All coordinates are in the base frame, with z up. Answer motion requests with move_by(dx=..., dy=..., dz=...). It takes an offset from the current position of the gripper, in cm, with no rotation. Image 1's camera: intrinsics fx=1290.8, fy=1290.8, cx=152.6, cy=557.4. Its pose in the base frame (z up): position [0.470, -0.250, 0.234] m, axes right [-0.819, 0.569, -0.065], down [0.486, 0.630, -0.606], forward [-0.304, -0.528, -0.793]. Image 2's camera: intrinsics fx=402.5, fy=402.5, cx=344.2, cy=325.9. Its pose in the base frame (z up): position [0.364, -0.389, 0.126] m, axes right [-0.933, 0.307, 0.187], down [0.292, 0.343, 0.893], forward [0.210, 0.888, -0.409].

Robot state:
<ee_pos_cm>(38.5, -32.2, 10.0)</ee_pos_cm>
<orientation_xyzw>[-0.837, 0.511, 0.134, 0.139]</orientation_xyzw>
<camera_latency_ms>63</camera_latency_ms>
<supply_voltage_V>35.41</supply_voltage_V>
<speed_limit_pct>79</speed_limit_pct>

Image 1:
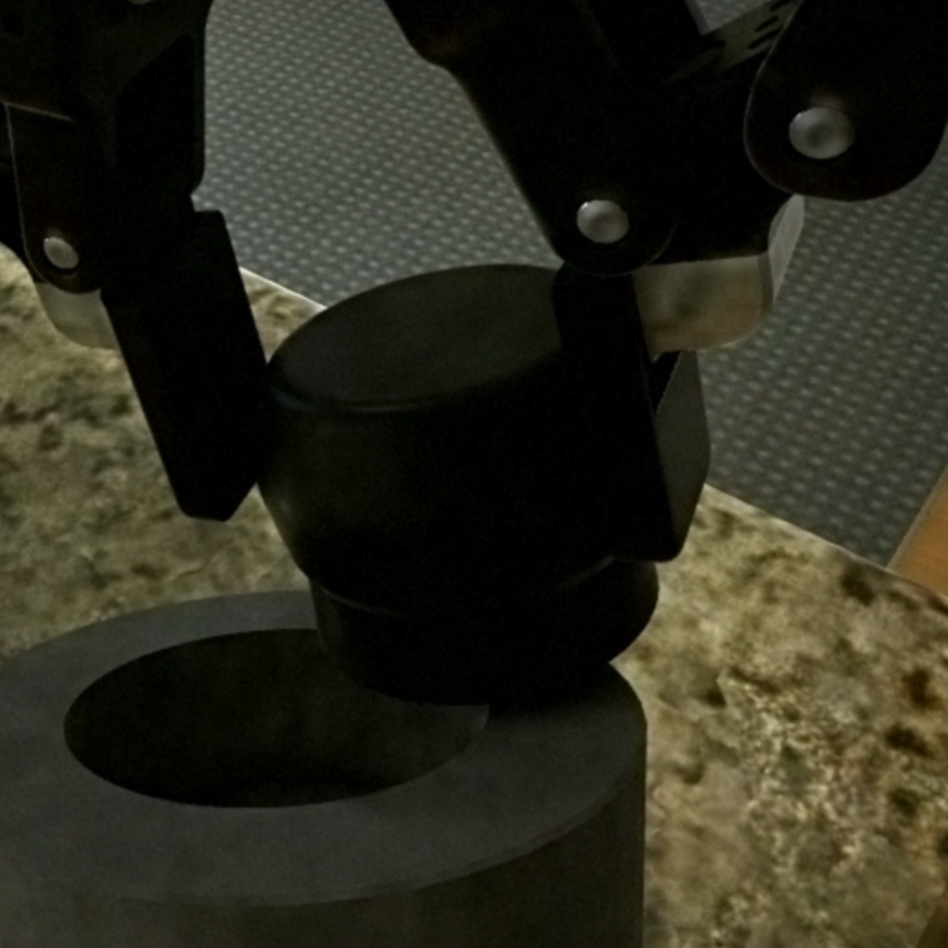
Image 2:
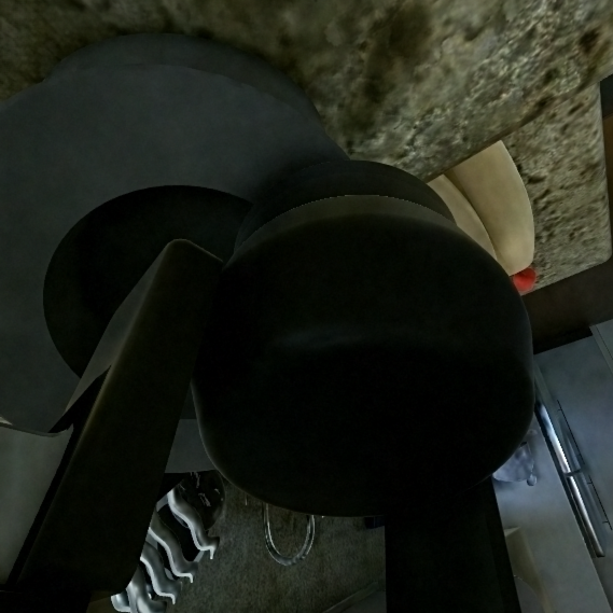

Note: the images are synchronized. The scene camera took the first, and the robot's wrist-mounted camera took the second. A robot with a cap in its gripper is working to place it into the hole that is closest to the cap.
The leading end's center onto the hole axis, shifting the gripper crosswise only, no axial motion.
move_by(dx=3.3, dy=-0.8, dz=0.7)

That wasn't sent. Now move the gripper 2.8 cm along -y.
move_by(dx=0.0, dy=-2.8, dz=0.0)
